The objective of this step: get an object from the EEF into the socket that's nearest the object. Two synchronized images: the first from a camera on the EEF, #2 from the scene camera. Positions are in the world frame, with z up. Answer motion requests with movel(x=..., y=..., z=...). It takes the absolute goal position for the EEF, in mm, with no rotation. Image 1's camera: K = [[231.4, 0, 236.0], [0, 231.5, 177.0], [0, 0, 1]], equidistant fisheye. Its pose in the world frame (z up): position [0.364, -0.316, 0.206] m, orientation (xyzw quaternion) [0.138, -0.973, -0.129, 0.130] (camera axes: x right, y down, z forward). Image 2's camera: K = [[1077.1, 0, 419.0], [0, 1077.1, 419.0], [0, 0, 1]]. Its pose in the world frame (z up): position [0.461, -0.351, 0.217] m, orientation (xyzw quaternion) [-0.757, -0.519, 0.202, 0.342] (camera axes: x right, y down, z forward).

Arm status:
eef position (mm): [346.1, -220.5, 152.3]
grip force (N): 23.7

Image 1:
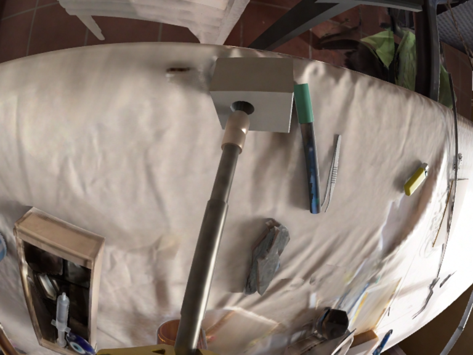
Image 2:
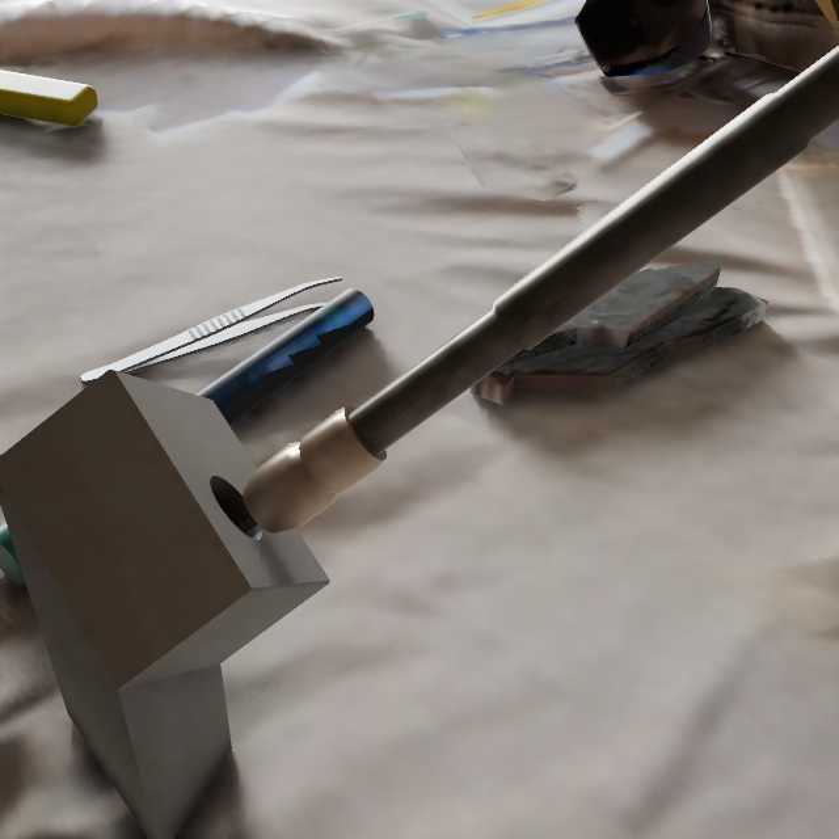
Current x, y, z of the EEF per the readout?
[346.1, -220.5, 152.3]

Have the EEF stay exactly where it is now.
movel(x=346.1, y=-220.5, z=152.3)

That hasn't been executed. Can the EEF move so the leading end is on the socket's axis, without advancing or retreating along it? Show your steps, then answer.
Now at [346.1, -220.5, 152.3]
Move by [0.9, -3.0, 4.5]
x: 346.1 + 0.9 = 347.0
y: -220.5 - 3.0 = -223.5
z: 152.3 + 4.5 = 156.8
Answer: movel(x=347.0, y=-223.5, z=156.8)
